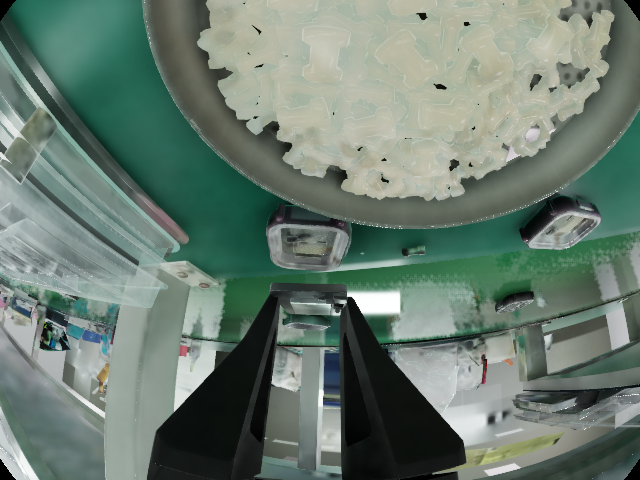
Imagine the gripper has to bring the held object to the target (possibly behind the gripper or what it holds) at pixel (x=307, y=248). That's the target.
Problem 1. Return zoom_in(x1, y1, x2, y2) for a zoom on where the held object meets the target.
zoom_in(220, 210, 370, 360)
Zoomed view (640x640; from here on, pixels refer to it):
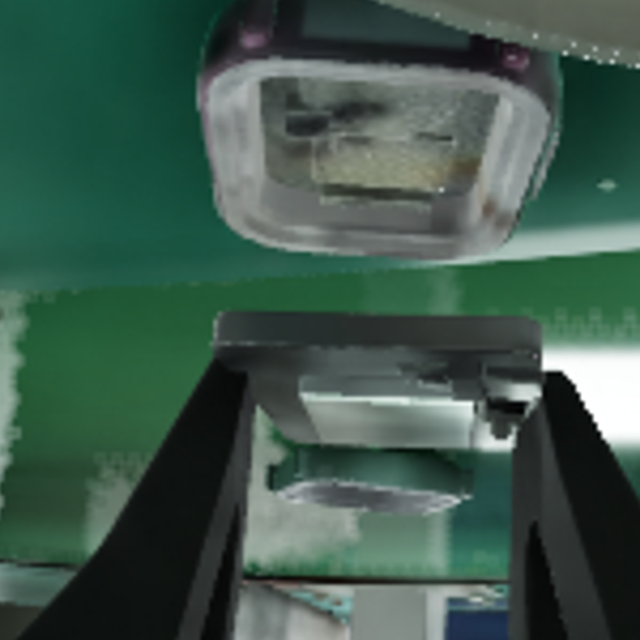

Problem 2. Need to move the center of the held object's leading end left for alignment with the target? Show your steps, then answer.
Leading end at (396, 375), target at (372, 165)
Gap along the axis ≈ 22.4 mm
Pushed straight on, it lands at (405, 176)
Its miss has a component of 33.5 px right
Scale that way ≈ 9.3 px/mm
Offset = 33.5 / 9.3 = 3.6 mm
So: yes

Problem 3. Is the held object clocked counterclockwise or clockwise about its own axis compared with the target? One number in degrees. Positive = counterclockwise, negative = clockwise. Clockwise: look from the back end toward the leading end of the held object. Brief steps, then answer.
Across its leading end, its midline runs from (255, 370) to (541, 377)
Matched to the target, that would run from (252, 363) to (538, 384)
So it's rolled about 10° counterclockwise
So: 10

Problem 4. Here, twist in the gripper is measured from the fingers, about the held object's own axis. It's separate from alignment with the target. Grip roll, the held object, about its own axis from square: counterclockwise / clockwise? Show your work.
Across its leading end, its midline runs from (255, 370) to (541, 377)
Square in the fingers, that would run from (252, 363) to (538, 384)
So it's rolled about 10° counterclockwise
So: counterclockwise

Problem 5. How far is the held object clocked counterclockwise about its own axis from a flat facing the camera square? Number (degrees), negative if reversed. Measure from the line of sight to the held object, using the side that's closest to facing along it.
7

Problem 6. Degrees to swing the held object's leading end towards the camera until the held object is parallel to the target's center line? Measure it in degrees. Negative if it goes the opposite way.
-1

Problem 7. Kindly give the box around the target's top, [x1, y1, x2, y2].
[229, 63, 525, 242]

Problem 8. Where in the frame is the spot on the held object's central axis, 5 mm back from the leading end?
(393, 423)

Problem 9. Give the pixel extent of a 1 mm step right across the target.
9.4

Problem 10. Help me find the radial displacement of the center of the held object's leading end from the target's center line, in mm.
4.2 mm
